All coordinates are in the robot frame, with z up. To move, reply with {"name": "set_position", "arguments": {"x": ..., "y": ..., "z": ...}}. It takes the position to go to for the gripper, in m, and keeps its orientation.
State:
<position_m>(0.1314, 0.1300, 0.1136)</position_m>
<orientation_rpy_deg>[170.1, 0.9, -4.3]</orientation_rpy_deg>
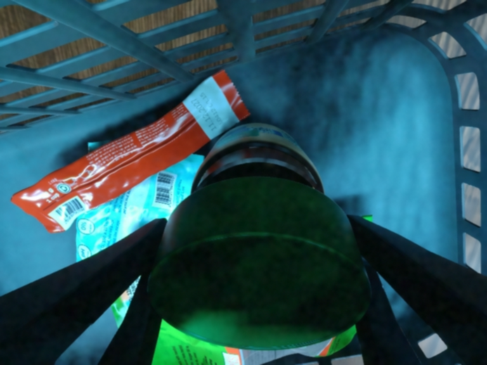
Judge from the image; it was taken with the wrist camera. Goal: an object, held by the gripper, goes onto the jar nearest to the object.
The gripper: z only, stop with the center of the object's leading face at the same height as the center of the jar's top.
{"name": "set_position", "arguments": {"x": 0.1314, "y": 0.1300, "z": 0.0990}}
